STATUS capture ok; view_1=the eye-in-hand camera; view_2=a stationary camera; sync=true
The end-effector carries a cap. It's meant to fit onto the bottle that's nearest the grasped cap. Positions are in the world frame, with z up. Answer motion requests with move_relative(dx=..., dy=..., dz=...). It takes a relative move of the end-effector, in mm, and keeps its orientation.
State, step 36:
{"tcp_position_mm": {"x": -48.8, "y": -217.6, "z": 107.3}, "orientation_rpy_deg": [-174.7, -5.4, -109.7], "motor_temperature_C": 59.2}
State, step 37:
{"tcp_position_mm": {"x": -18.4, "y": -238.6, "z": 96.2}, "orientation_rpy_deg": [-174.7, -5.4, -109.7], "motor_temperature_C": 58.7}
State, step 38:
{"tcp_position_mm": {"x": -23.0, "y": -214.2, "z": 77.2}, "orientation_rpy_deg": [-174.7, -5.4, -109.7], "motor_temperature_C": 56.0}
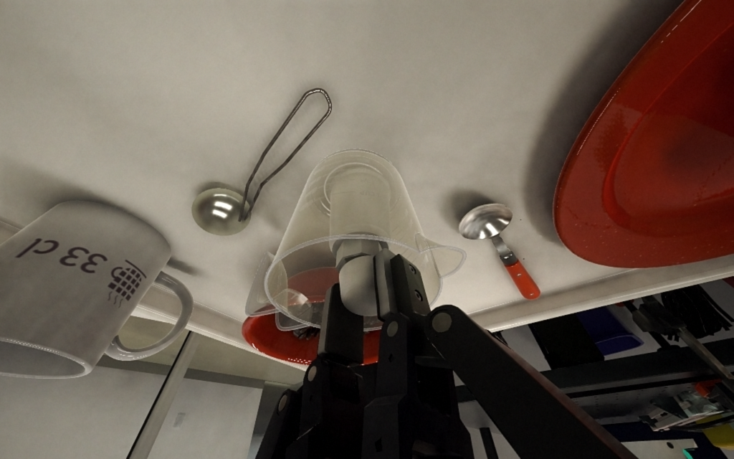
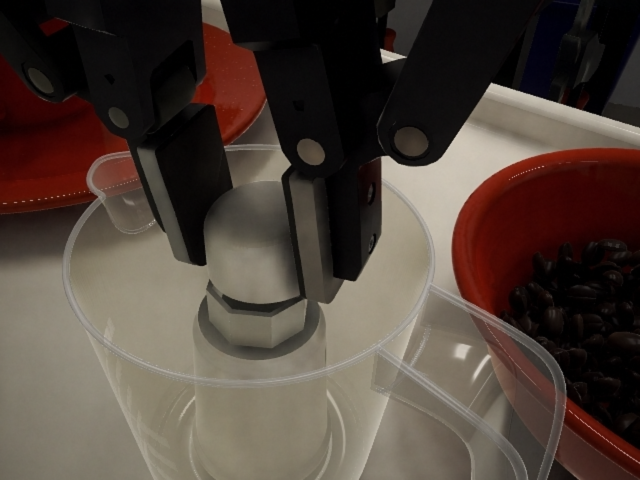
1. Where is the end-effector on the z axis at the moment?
77.2
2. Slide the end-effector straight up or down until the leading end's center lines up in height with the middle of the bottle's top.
move_relative(dx=0.0, dy=0.0, dz=-2.7)
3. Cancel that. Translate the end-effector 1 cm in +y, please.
move_relative(dx=0.0, dy=10.0, dz=0.0)
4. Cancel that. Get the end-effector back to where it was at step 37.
move_relative(dx=4.6, dy=-24.4, dz=19.0)
